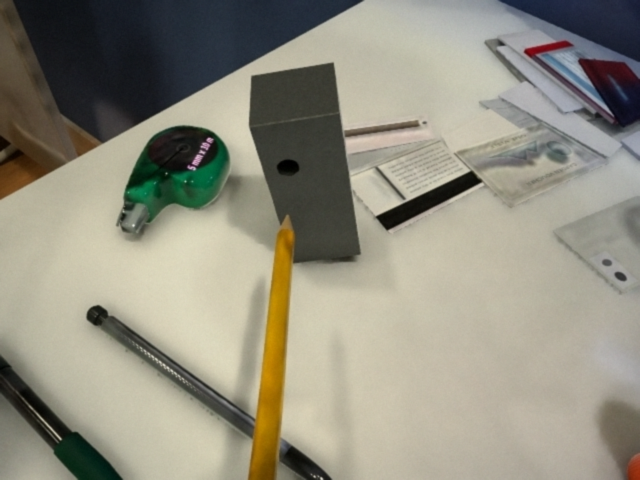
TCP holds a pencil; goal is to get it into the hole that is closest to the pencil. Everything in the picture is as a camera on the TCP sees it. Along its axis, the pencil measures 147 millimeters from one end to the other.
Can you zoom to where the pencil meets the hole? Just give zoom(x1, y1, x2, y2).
zoom(210, 120, 370, 280)
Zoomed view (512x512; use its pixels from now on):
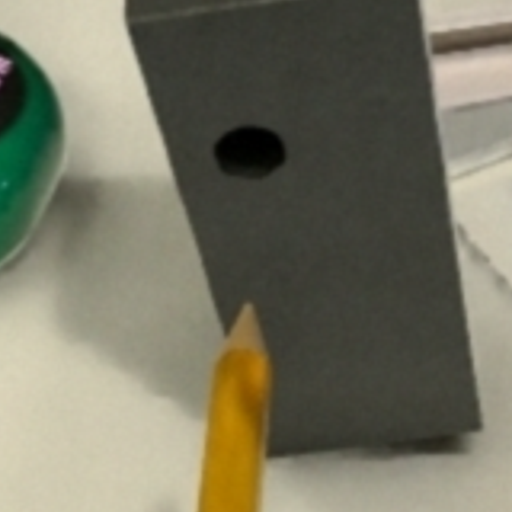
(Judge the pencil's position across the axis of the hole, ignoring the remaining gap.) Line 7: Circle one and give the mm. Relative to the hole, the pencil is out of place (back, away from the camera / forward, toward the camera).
Back, away from the camera, 1.8 mm
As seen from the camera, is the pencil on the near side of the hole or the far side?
far
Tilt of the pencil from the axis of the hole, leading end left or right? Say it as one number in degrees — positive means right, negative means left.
4
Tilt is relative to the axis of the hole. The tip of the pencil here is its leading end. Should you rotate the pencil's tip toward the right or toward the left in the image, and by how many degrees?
Toward the left, 4°
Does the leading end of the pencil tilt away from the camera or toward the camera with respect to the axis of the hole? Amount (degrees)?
Away, 12°
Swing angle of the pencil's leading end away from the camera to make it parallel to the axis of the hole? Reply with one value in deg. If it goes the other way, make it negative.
-12
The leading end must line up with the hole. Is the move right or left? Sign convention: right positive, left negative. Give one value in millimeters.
0.5
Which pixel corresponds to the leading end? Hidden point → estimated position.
(248, 304)
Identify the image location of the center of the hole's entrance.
(249, 153)
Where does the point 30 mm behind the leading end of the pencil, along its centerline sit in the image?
(235, 453)
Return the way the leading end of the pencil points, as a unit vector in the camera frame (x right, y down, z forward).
[0.01, -0.62, 0.79]
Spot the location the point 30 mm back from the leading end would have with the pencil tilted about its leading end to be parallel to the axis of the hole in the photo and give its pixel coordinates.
(252, 488)
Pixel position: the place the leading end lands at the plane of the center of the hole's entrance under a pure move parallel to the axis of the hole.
(246, 163)
